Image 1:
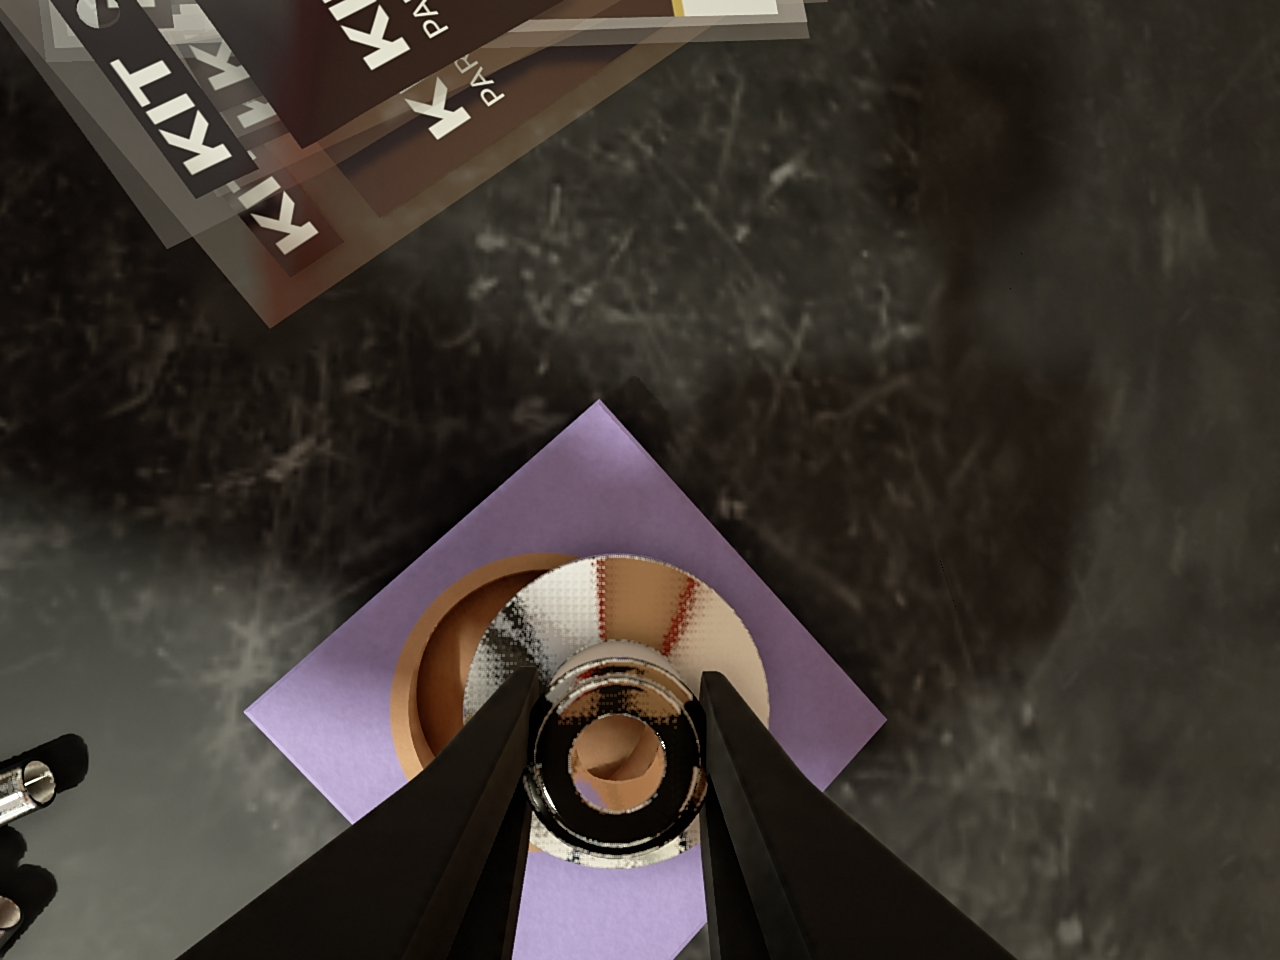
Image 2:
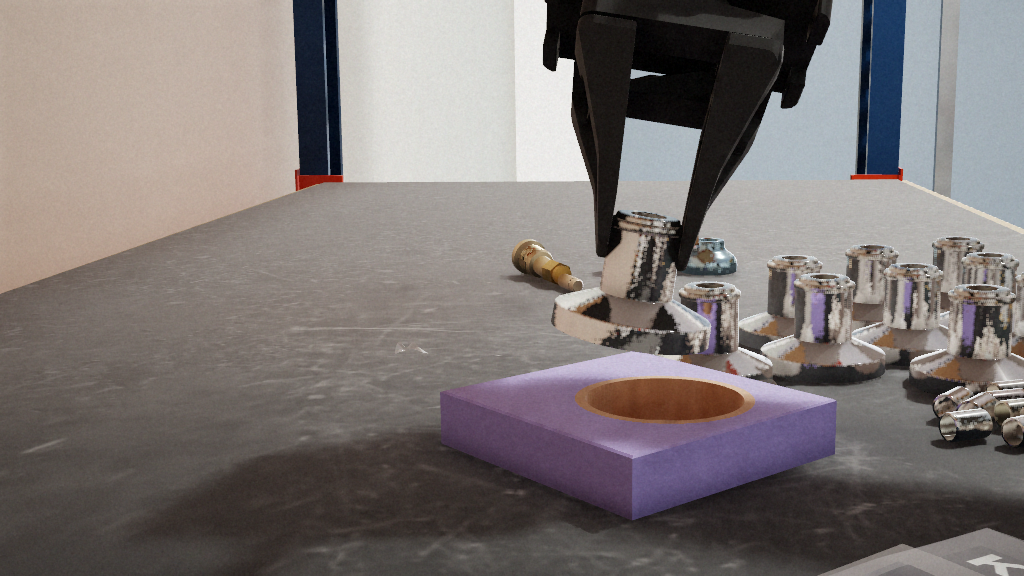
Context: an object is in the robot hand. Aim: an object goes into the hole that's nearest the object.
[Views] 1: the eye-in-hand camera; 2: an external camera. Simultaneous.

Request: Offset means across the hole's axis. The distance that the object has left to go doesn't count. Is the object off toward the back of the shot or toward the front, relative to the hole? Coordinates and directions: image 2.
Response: Toward the front
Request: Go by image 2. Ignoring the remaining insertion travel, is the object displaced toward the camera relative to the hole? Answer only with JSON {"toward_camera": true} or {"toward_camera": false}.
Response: {"toward_camera": true}
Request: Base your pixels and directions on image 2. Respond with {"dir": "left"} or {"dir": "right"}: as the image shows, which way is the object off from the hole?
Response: {"dir": "left"}
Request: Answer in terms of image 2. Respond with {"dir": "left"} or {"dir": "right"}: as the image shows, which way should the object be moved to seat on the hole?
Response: {"dir": "right"}
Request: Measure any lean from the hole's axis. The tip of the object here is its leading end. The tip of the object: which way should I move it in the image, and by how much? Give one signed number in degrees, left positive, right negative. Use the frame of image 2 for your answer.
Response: -9.3°
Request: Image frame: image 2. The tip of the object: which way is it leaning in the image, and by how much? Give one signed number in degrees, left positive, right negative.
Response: 9.3°
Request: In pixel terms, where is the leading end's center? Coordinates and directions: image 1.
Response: (617, 700)
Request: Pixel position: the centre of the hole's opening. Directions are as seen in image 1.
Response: (542, 699)
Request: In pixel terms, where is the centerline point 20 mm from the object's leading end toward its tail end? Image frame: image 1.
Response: (616, 724)
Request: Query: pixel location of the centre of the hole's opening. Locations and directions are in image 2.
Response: (664, 398)
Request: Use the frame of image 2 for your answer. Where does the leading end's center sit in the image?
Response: (629, 333)
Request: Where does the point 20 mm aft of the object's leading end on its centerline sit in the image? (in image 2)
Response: (638, 278)
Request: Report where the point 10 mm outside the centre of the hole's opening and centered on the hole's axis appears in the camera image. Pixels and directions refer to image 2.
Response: (664, 371)
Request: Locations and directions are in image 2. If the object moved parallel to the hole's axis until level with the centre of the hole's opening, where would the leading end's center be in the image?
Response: (629, 400)
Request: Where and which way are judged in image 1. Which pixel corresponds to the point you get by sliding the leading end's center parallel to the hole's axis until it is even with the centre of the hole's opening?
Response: (599, 678)
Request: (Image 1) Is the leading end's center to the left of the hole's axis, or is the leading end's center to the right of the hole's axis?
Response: Right
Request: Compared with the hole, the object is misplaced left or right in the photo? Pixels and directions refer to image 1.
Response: Right
